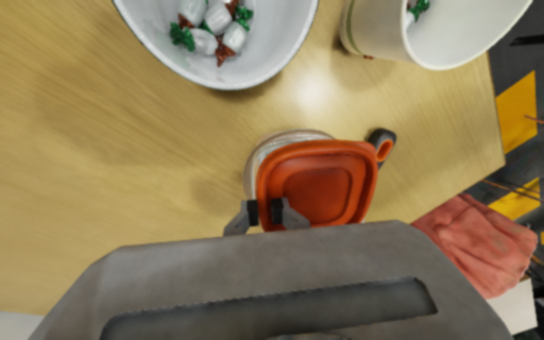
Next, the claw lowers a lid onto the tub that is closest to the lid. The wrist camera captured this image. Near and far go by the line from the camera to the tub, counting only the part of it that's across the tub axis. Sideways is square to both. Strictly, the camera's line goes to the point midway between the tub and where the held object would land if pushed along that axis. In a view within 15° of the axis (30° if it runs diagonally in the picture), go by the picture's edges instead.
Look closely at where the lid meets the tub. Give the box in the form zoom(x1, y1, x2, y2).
zoom(250, 90, 440, 280)
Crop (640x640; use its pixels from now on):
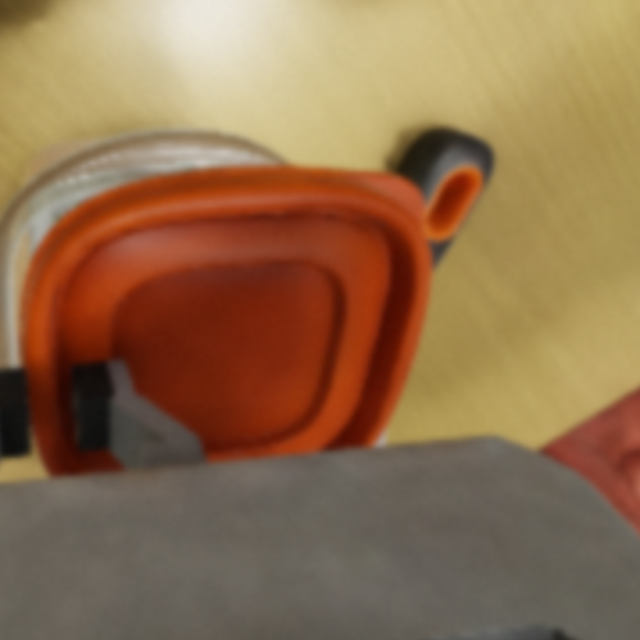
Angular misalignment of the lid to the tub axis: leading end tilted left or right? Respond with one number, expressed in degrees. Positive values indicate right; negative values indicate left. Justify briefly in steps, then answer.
Leading end at (221, 345)
10 mm back along its center line: (233, 366)
If it were straight, that would be at (233, 368)
The difference has a component of 0.2 px left
At about 3.6 px/mm, that's 0.2 / 3.6 = 0.1 mm
Its rear end leans asin(0.1 / 10) = 1° that way, so its leading end points right
Answer: +1
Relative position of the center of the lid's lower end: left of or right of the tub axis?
right
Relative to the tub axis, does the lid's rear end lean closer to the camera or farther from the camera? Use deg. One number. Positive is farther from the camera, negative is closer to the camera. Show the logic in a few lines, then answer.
If it were straight, the lid would be seen about 45° from end-on
It's seen about 41° from end-on
Its rear end leans 45 - 41 = 4° closer to the camera, so its leading end points farther from the camera
Answer: -4
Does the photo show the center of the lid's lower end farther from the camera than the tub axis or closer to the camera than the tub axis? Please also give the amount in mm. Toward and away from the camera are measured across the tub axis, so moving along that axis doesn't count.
closer, 5.2 mm
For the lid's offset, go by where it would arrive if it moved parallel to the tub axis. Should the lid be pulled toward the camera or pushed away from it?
pushed
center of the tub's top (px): (165, 324)
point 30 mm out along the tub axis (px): (193, 384)
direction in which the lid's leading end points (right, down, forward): [-0.11, -0.48, 0.87]
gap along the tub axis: 25.6 mm
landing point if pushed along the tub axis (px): (193, 297)
